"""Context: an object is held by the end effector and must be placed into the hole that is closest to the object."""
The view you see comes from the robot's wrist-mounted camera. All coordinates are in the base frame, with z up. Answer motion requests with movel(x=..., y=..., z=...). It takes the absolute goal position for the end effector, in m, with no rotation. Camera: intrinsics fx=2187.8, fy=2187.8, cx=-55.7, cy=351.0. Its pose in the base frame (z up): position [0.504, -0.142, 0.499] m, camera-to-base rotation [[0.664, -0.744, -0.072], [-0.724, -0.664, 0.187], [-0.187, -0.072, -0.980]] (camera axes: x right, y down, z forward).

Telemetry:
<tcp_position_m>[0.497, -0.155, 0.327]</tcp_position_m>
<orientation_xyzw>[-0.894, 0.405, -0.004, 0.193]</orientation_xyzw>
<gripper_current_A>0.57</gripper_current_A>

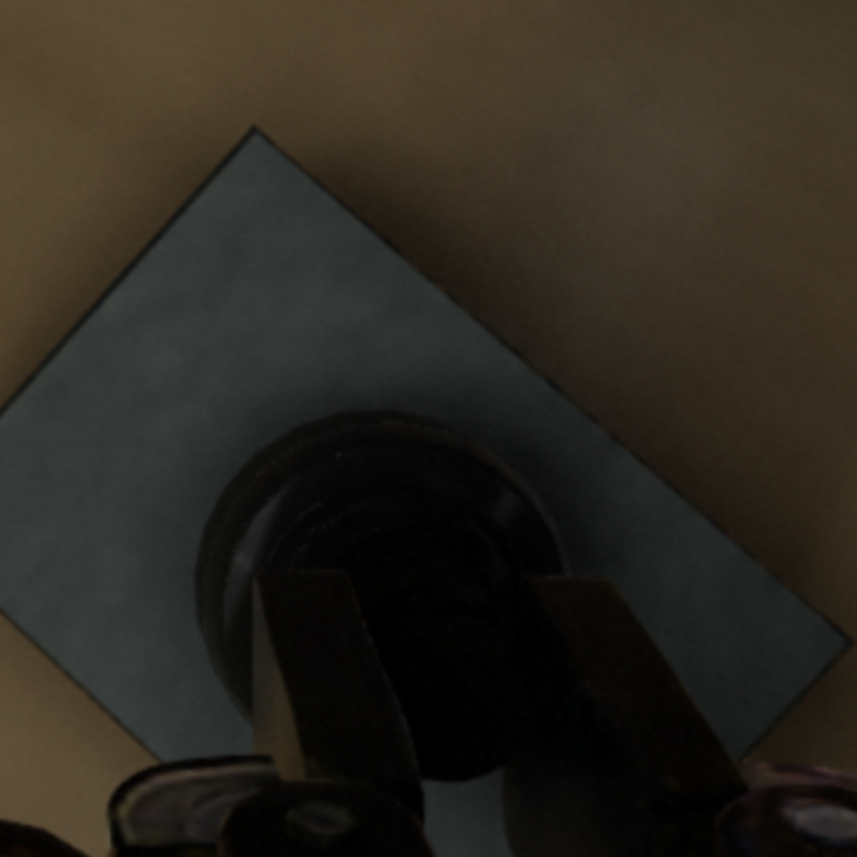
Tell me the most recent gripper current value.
0.57 A

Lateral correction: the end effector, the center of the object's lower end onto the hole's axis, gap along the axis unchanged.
movel(x=0.497, y=-0.157, z=0.327)

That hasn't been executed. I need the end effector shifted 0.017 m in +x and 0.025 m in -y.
movel(x=0.514, y=-0.180, z=0.327)
